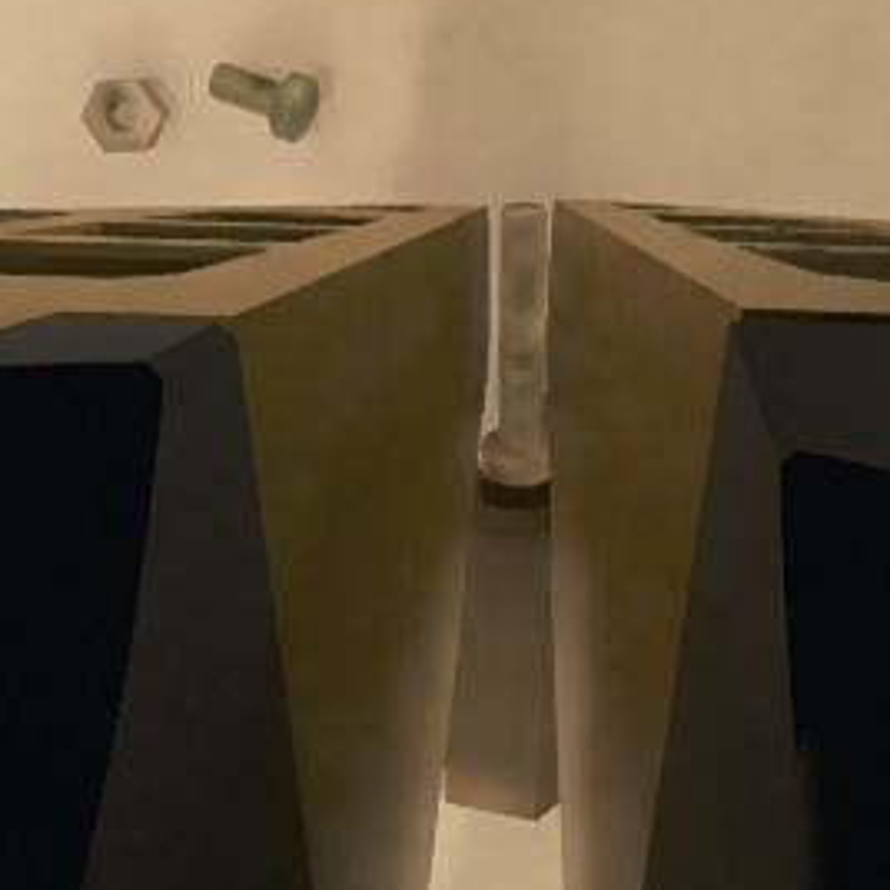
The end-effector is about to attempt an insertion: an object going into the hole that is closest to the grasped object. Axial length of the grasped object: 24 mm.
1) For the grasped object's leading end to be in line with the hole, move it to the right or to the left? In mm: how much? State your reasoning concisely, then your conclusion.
Leading end at (519, 465), hole at (517, 489)
Gap along the axis ≈ 2.0 mm
Pushed straight in, it lands at (518, 486)
Its miss has a component of 0.8 px to the right
Scale that way ≈ 11.51 px/mm
Offset = 0.8 / 11.51 = 0.1 mm
Final answer: 0.1 mm left
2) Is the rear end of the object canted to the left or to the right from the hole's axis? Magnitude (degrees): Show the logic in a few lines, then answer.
Leading end at (519, 465)
20 mm back along its center line: (524, 249)
If it were straight, that would be at (525, 239)
The difference has a component of 0.9 px to the left
At about 12.59 px/mm, that's 0.9 / 12.59 = 0.1 mm
Its rear end leans asin(0.1 / 20) = 0° that way
Final answer: 0 degrees
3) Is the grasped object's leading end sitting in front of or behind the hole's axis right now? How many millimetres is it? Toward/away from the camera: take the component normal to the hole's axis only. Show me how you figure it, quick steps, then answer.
Leading end at (519, 465), hole at (517, 489)
Gap along the axis ≈ 2.0 mm
Pushed straight in, it lands at (518, 486)
Its miss has a component of 3.4 px away from the viewer
Scale that way ≈ 5.24 px/mm
Offset = 3.4 / 5.24 = 0.6 mm
Final answer: 0.6 mm behind
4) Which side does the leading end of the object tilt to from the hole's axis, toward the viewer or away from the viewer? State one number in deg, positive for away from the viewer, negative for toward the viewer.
+8
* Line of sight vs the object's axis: 57 degrees
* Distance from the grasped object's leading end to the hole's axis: 0.6 mm
